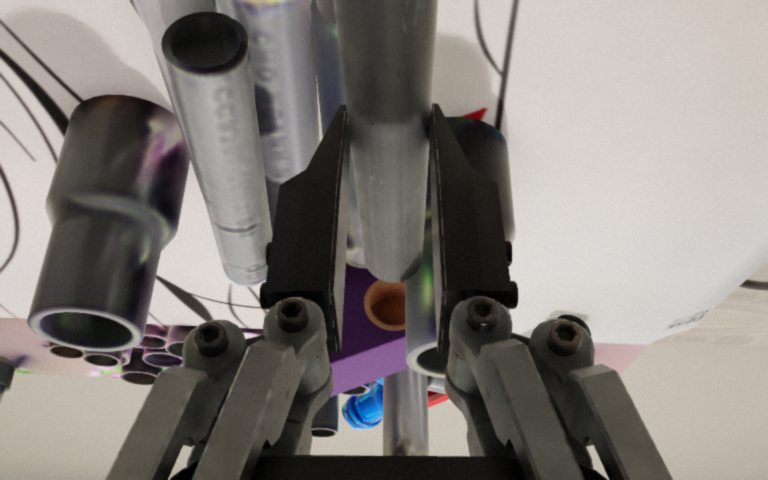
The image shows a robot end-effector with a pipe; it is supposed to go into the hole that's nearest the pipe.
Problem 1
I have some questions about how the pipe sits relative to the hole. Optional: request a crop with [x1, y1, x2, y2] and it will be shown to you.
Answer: [170, 80, 570, 480]
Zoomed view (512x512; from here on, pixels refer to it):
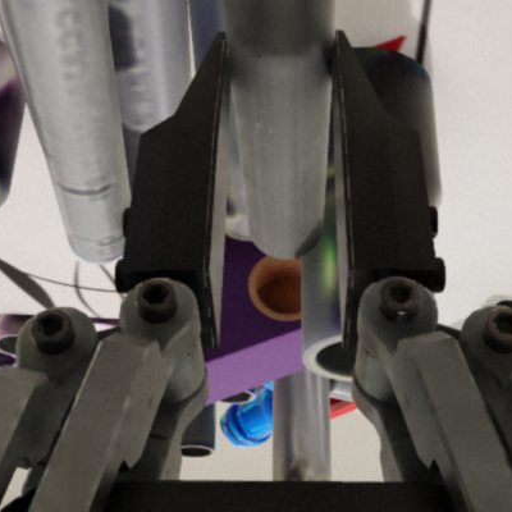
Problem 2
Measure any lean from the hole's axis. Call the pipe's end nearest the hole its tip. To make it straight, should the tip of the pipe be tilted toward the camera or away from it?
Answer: The tip should be tilted 6° toward the camera.
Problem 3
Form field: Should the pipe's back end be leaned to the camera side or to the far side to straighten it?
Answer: The back end should be leaned 6° to the far side.
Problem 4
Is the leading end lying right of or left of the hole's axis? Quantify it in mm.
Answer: 2 mm left
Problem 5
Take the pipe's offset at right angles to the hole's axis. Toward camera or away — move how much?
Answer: 12 mm away from the camera.
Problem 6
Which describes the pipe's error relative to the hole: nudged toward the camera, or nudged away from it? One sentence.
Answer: It's nudged toward the camera.
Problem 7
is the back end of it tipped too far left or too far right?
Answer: left
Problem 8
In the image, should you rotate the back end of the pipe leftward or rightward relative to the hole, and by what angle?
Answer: Rightward, 3°
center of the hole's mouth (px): [286, 285]
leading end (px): [285, 225]
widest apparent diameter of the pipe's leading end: 75 px
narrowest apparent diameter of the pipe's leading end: 68 px
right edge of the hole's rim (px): [318, 288]
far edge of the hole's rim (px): [289, 257]
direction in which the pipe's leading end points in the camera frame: [0.02, 0.43, 0.90]
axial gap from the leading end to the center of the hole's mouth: 60 mm
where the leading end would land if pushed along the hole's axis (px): [277, 319]
